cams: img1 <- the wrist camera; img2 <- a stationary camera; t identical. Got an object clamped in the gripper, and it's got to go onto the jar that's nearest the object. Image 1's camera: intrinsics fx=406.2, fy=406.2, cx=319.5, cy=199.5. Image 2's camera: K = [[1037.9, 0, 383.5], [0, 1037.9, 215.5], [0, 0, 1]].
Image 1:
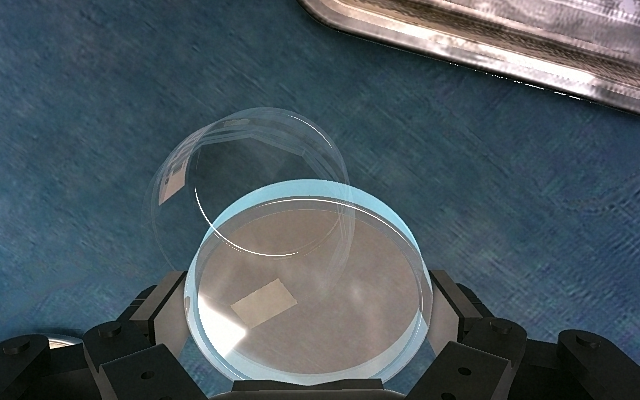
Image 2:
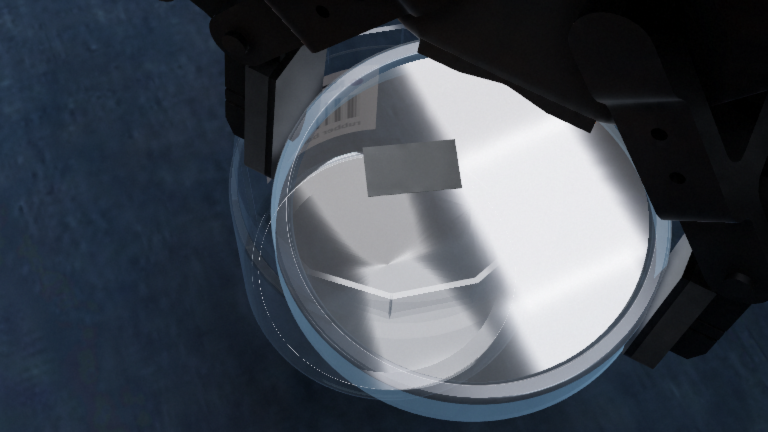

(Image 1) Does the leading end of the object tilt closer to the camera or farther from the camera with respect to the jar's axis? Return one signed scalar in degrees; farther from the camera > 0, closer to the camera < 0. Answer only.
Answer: -4
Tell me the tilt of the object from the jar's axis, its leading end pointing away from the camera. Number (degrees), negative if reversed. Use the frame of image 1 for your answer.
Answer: -4
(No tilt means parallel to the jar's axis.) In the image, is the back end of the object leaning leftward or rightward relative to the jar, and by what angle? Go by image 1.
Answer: Rightward, 2°
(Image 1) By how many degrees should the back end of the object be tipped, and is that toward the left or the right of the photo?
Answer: 2°, toward the left.
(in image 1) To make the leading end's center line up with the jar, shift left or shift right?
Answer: Left
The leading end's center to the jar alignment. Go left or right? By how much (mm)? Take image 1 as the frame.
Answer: Left, 27.8 mm
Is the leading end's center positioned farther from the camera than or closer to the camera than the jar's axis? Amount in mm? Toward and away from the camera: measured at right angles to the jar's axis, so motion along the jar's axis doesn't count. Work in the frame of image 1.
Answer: Farther, 9.6 mm
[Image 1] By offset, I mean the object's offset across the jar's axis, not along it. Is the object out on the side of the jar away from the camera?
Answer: Yes
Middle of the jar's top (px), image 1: (245, 235)
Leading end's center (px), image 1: (309, 287)
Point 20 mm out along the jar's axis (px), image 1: (233, 258)
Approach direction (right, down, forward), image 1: [0.02, -0.30, 0.95]
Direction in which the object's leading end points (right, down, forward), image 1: [0.00, -0.38, 0.93]
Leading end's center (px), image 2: (465, 231)
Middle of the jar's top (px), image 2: (397, 151)
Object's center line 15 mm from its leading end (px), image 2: (471, 203)
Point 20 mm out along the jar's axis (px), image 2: (401, 104)
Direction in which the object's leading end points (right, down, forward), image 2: [-0.01, 0.39, 0.92]
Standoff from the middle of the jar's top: 9.0 mm
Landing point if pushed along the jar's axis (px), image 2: (461, 249)
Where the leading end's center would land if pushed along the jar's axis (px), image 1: (310, 275)
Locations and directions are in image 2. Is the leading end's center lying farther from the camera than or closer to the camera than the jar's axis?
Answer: Closer
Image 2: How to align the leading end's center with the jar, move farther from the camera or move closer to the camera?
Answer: Farther
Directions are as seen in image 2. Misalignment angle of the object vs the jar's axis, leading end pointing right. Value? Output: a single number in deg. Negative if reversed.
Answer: 1
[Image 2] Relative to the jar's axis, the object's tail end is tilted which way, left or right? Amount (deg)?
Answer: Left, 1°
